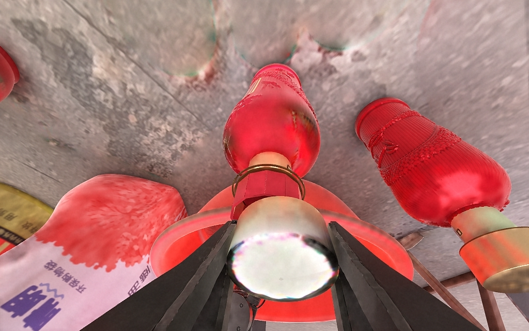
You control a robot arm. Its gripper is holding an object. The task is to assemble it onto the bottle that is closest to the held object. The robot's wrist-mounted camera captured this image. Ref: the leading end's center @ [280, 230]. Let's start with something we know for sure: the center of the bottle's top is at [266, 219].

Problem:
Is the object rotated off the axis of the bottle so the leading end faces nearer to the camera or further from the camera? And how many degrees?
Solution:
10° further
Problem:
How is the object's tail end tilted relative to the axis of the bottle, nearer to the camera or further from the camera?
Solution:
Nearer
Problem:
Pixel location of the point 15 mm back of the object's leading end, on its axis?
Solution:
[280, 256]
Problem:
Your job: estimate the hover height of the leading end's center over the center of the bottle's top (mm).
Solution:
6
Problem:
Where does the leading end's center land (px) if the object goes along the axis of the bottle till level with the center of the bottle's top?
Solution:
[280, 220]
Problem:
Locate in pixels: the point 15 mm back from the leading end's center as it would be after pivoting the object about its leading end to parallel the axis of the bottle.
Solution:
[280, 260]
